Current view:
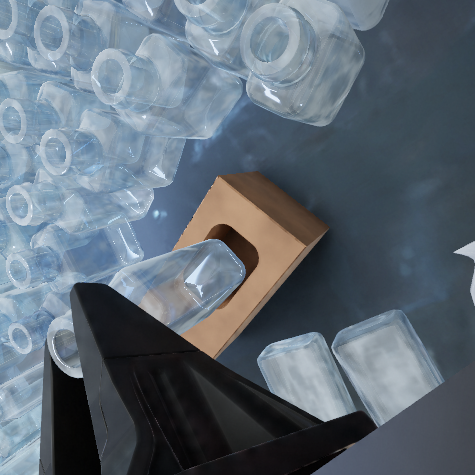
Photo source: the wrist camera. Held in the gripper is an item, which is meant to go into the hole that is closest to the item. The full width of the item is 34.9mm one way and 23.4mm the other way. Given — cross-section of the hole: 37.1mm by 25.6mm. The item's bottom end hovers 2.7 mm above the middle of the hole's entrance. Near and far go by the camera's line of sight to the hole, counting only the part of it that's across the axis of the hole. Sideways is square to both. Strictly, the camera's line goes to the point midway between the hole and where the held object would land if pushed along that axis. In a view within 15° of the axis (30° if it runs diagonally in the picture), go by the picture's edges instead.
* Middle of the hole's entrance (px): (218, 268)
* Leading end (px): (211, 277)
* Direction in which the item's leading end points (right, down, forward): [0.51, -0.25, 0.83]
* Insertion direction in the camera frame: [0.47, -0.27, 0.84]
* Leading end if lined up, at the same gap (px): (216, 269)
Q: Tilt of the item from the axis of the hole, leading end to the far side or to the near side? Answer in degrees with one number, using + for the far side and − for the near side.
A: -1
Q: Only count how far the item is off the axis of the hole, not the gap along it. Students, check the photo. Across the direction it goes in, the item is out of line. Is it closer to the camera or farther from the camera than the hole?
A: Farther
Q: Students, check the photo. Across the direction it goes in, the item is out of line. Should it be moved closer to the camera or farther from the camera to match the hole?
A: Closer
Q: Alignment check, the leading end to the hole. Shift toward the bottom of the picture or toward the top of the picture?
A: Up
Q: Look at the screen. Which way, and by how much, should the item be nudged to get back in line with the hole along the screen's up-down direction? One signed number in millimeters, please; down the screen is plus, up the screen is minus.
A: -1.9 mm
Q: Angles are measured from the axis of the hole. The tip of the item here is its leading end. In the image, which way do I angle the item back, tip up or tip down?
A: Tip up
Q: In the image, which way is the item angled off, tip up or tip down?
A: Tip down
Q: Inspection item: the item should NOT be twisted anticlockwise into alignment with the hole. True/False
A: False
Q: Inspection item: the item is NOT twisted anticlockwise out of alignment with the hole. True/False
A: True
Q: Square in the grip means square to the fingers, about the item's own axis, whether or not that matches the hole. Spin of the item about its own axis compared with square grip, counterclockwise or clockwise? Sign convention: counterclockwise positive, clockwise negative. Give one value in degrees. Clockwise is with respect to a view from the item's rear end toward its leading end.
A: -4
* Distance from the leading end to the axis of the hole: 4.7 mm
